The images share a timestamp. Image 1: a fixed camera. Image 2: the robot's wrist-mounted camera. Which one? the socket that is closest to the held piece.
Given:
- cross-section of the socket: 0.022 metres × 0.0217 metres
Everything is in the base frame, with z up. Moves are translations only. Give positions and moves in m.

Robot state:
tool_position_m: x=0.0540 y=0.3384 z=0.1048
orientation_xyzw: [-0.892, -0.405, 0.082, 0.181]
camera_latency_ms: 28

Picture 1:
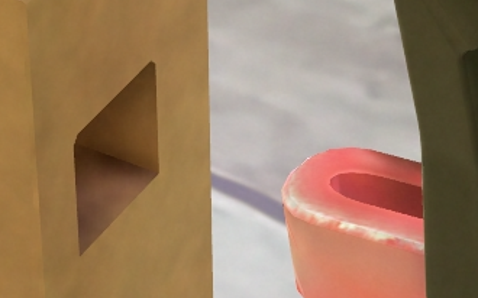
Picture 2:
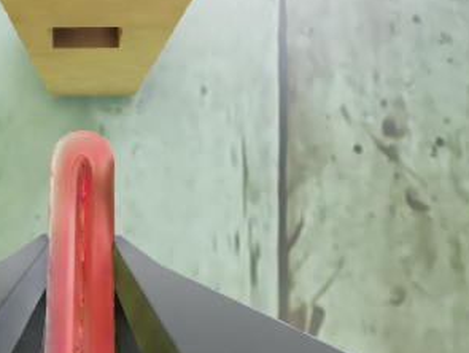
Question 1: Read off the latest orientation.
[-0.892, -0.405, 0.082, 0.181]
